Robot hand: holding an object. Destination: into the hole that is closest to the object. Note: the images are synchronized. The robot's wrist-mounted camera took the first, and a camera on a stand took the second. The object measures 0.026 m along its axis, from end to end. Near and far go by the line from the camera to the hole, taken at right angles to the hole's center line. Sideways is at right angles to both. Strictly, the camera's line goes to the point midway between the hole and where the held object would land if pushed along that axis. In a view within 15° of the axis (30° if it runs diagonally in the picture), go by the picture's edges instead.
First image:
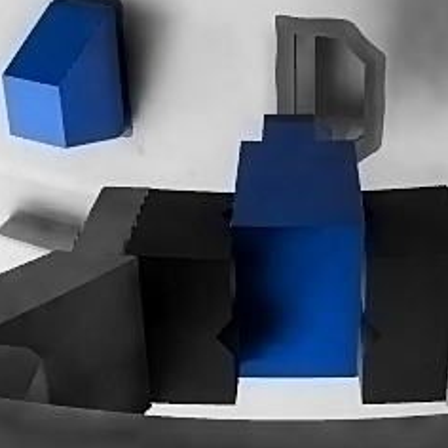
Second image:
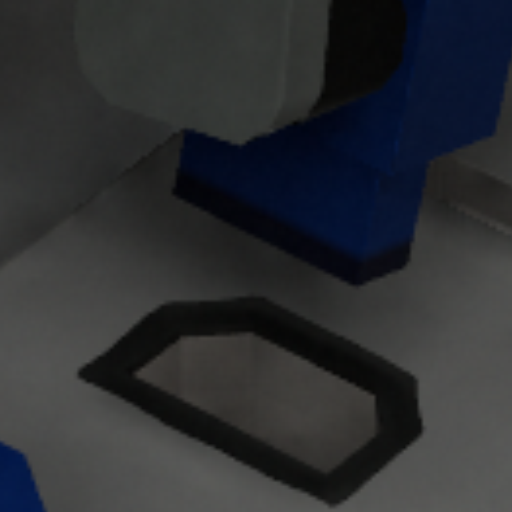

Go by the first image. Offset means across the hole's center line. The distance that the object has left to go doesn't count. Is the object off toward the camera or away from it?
away
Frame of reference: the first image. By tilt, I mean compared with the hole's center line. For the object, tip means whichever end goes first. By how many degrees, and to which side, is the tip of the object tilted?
15° to the left
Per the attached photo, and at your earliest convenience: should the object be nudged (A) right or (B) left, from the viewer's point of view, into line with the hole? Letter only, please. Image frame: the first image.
B
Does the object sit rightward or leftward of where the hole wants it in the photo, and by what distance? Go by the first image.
Rightward, 1.1 mm
